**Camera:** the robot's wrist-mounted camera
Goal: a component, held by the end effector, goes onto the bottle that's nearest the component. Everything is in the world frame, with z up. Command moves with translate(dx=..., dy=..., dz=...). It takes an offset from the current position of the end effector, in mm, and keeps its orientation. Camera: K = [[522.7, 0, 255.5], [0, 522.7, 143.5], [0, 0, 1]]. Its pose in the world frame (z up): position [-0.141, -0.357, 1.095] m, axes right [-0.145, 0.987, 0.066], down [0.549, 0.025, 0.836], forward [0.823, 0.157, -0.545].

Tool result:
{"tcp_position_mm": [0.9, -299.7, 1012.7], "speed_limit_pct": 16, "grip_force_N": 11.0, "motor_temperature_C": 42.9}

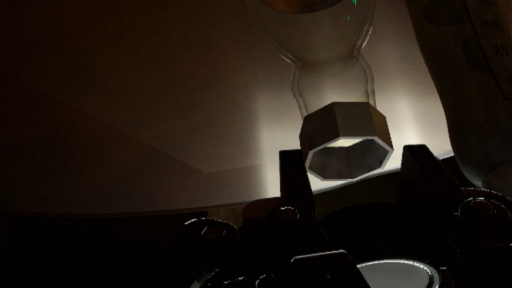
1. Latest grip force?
11.0 N
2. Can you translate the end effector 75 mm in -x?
translate(dx=-75.0, dy=0.0, dz=0.0)
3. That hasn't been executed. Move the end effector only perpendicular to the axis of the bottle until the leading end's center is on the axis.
translate(dx=6.8, dy=2.6, dz=0.0)
